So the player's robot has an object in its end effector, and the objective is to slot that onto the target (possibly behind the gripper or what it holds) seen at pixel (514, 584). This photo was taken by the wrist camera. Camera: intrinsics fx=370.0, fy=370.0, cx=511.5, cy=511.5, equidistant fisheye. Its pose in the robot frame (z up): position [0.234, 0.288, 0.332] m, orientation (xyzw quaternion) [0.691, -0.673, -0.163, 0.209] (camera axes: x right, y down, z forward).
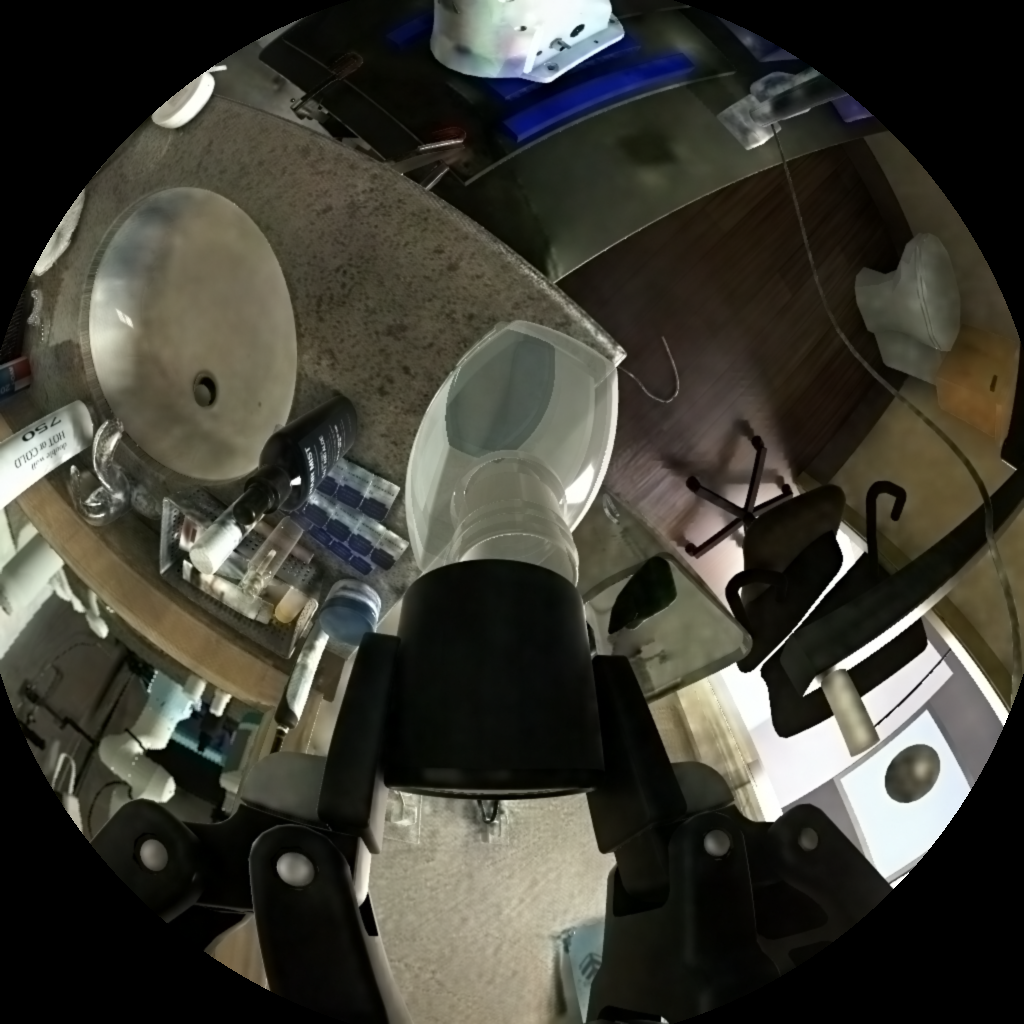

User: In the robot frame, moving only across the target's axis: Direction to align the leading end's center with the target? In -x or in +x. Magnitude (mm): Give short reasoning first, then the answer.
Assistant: Move right ≈ 5.8 mm, along [0.07, -1.00, 0.00]
Move away from the camera ≈ 3.2 mm, along [-1.00, -0.07, 0.00]
x: 5.8 × 0.07 + 3.2 × -1.0 = -2.8 mm
Answer: -x, 2.8 mm
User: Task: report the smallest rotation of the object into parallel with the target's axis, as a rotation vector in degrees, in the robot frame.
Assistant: [1, 13, 0]
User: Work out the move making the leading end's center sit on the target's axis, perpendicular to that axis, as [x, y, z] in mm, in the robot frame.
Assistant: [-2.8, -6.0, 0.0]
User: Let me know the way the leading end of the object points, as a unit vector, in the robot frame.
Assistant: [0.22, -0.02, -0.98]
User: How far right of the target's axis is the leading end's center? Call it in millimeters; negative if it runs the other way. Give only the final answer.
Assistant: -5.8
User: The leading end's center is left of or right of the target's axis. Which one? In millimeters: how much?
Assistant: left, 5.8 mm
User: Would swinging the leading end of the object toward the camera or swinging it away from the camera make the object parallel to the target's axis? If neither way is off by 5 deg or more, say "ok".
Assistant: away
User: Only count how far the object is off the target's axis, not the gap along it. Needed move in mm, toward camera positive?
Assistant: -3.2 mm
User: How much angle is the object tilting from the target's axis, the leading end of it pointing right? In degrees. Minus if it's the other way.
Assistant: 2
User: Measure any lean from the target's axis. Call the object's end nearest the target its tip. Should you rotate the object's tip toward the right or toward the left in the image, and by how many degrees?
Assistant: Toward the left, 2°
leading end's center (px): (492, 614)
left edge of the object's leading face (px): (405, 613)
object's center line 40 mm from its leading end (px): (492, 792)
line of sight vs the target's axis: 42 deg
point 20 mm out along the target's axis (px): (520, 642)
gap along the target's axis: 13.5 mm
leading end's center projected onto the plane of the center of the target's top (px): (491, 576)
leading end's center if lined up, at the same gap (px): (518, 621)
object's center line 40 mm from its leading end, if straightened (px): (497, 783)
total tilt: 13 deg
